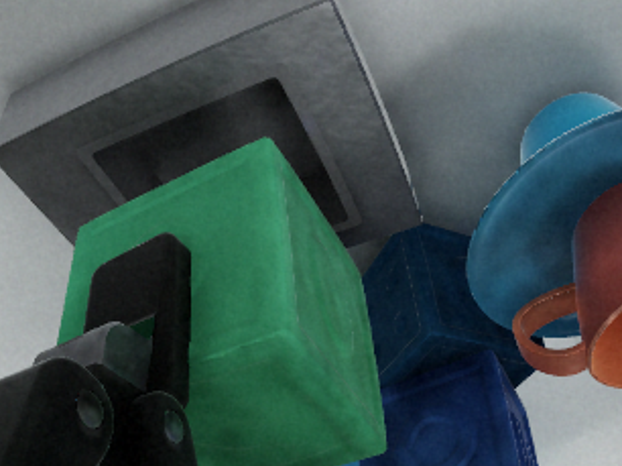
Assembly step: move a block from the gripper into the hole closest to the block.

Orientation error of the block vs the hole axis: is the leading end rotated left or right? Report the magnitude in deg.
1° left
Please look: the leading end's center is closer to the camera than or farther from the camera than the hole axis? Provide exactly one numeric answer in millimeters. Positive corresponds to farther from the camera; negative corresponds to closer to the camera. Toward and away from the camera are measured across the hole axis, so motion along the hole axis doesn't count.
-4.0
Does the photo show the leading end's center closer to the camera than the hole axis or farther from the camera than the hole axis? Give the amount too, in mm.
4.0 mm closer
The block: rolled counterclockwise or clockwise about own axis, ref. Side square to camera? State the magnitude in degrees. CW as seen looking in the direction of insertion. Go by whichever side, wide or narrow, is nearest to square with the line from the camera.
29° counterclockwise
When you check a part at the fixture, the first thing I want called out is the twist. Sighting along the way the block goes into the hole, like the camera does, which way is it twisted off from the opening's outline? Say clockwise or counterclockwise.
counterclockwise
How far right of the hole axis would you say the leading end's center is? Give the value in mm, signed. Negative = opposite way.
-0.2
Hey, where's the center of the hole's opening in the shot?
[225, 187]
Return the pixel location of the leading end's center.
[224, 248]
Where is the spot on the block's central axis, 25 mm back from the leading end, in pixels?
[226, 327]
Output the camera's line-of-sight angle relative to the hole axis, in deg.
42
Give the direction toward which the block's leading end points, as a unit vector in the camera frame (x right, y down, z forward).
[0.06, -0.74, 0.66]
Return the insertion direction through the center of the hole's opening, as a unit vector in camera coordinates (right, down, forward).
[0.09, -0.75, 0.66]
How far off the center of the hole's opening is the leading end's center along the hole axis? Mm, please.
27.6 mm
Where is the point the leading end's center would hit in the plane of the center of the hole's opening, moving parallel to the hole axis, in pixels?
[224, 177]
